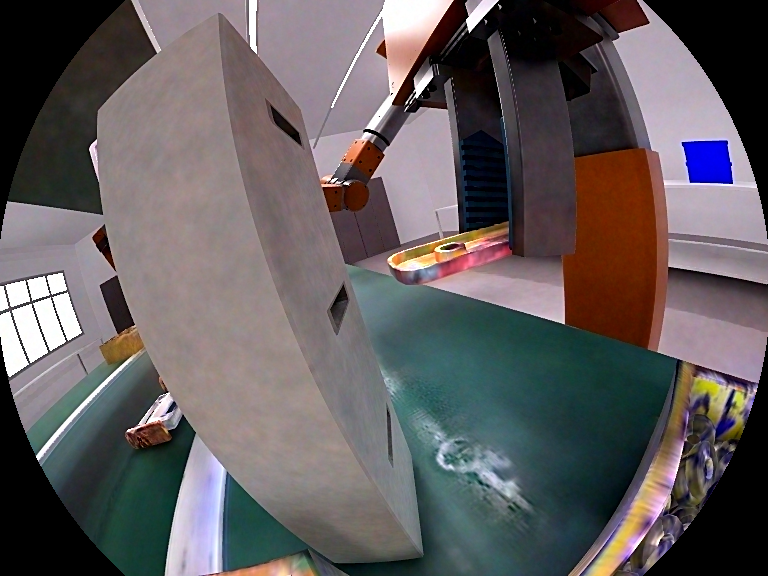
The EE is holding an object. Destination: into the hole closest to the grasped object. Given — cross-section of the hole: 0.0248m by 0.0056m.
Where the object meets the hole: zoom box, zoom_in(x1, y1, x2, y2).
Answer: zoom_in(260, 110, 580, 430)
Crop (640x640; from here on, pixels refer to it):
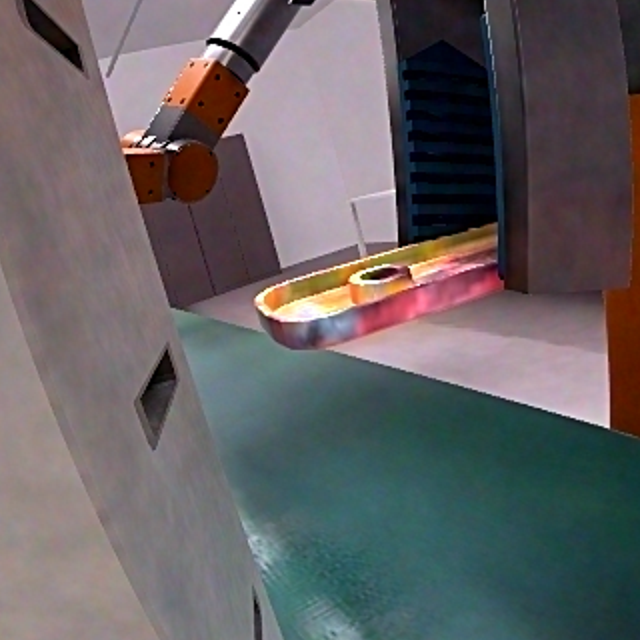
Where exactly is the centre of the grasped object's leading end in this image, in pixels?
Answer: (264, 325)
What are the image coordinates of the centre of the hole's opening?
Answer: (161, 387)
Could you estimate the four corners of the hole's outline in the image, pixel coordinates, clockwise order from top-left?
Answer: (166, 348), (177, 379), (155, 440), (139, 399)
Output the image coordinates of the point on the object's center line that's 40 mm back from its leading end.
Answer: (481, 257)
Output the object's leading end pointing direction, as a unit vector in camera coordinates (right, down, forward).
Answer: [-0.94, 0.31, -0.11]
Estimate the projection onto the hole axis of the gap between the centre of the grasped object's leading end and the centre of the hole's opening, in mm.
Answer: 17 mm
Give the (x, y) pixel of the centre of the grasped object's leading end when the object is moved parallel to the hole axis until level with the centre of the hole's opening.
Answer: (161, 354)
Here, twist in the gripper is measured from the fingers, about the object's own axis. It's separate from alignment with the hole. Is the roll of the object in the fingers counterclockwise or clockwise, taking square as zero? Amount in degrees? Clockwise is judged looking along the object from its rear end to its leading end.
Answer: Counterclockwise, 5.1 degrees
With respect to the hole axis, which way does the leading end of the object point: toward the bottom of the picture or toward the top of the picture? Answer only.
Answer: Down
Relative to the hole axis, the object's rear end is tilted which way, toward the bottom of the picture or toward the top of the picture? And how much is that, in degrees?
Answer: Up, 2.4 degrees
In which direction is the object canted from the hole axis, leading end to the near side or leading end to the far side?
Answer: Near side
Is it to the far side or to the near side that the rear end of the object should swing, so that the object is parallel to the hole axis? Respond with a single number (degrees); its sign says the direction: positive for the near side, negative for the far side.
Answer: 9.6
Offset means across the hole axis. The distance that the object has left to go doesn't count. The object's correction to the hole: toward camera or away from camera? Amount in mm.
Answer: Toward camera, 6 mm.
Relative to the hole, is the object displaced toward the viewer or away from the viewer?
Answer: Away from the viewer
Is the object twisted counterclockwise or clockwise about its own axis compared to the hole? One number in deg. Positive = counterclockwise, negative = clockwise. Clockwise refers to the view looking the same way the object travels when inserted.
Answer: 6.5
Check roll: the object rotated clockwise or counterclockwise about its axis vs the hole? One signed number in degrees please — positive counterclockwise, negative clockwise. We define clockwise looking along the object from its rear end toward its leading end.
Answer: 6.5
